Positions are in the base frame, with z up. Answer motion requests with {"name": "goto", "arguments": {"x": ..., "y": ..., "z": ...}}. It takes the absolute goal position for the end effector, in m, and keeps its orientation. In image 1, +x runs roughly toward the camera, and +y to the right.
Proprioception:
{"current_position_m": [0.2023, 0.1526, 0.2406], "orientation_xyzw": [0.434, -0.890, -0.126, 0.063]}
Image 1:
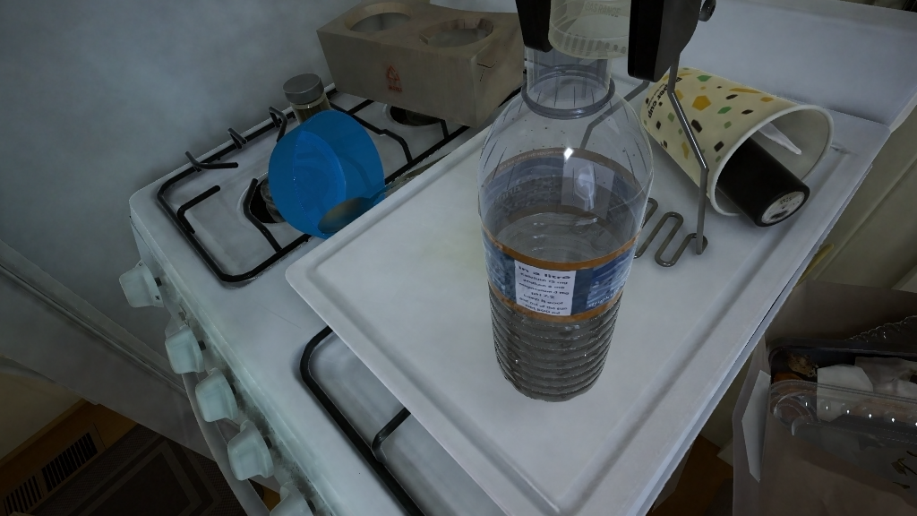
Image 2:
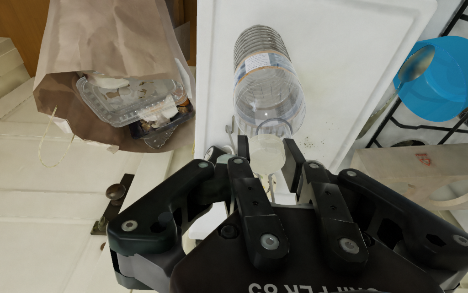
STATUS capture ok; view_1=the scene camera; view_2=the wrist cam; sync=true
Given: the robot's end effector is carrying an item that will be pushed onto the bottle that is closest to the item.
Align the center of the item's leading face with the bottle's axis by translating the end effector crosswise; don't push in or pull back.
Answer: {"name": "goto", "arguments": {"x": 0.1967, "y": 0.1454, "z": 0.2406}}
